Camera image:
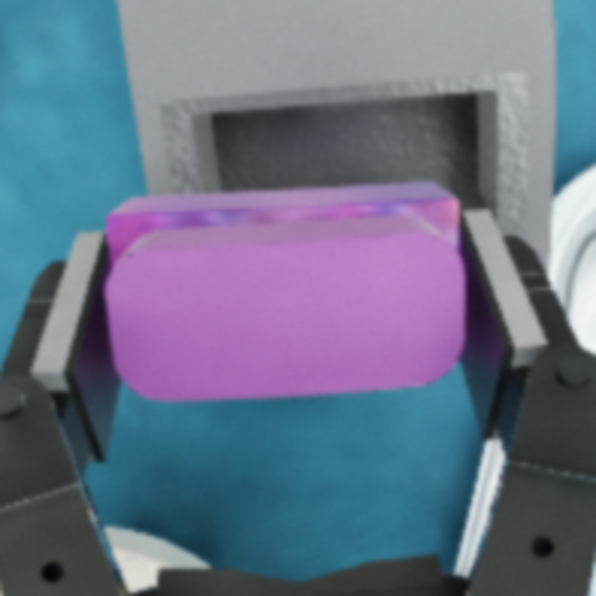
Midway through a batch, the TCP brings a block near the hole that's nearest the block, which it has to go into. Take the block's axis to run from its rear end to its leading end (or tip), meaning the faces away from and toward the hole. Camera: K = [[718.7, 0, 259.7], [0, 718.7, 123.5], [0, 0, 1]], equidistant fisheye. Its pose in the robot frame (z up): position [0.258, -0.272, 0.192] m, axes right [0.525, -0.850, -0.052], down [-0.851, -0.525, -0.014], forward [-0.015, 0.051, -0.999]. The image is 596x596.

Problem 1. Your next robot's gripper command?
Tilt the block's rear end 4° left and 14° away from the camera, pivoting on its leading end. Twist it 3° counterclockwise, as seen from its rear end. Move the block 12.8 mm right and 14.0 mm towards the camera. Then slide it straight in.
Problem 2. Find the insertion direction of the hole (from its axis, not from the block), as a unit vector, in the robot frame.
[0.29, 0.14, -0.95]
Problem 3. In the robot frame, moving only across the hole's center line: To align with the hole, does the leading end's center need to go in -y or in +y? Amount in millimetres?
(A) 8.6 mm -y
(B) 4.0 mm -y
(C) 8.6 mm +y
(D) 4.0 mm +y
B
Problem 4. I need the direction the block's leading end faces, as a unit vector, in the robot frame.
[0.04, 0.07, -1.00]
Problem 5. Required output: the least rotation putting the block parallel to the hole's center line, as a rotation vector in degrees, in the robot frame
[4, -14, -1]
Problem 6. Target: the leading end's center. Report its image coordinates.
(286, 264)
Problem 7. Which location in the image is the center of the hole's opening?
(350, 176)
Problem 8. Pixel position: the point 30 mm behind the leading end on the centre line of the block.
(290, 310)
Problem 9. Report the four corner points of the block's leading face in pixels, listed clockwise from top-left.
(129, 195), (434, 180), (435, 324), (142, 339)
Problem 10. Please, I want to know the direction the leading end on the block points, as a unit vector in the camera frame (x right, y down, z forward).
[0.01, -0.06, 1.00]
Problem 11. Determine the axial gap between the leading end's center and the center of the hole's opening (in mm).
13.4 mm
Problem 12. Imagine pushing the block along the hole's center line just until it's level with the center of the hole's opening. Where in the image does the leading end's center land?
(289, 234)
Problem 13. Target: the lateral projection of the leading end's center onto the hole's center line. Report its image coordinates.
(352, 201)
